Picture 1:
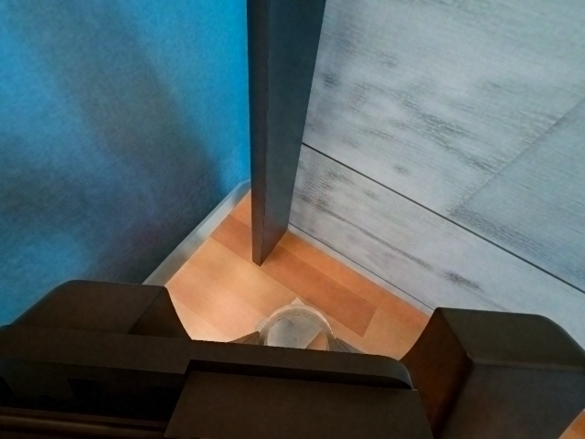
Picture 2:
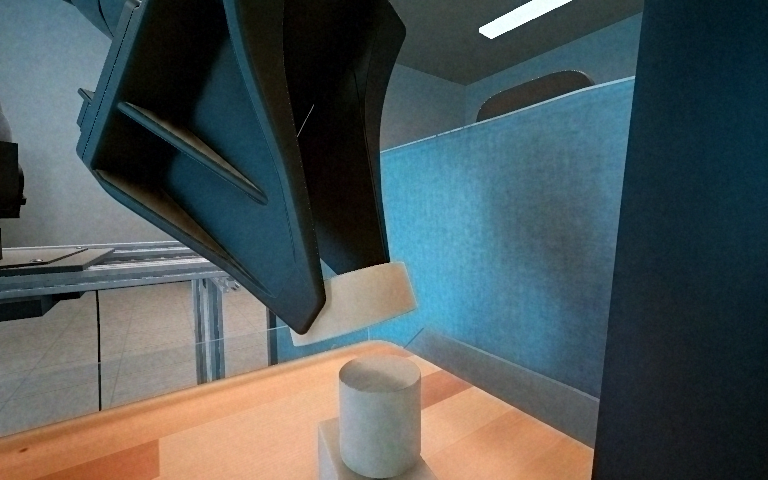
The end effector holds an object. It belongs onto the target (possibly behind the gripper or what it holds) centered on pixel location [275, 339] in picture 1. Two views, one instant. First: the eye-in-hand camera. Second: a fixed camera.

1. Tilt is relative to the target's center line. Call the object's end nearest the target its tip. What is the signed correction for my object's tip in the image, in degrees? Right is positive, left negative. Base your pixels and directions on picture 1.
-6°

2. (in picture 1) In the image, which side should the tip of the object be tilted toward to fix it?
Left

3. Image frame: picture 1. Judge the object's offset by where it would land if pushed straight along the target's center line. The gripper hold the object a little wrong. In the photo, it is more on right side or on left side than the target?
Right side

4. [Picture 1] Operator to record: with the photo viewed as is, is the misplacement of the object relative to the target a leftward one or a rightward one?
Rightward

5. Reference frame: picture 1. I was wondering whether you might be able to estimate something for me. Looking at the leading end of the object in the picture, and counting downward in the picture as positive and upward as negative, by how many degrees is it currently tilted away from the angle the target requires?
-20°

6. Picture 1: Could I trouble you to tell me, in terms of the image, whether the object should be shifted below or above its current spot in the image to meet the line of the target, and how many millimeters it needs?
Above, 2.7 mm

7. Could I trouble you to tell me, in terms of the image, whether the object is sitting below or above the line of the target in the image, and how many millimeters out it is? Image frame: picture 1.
Below, 2.7 mm
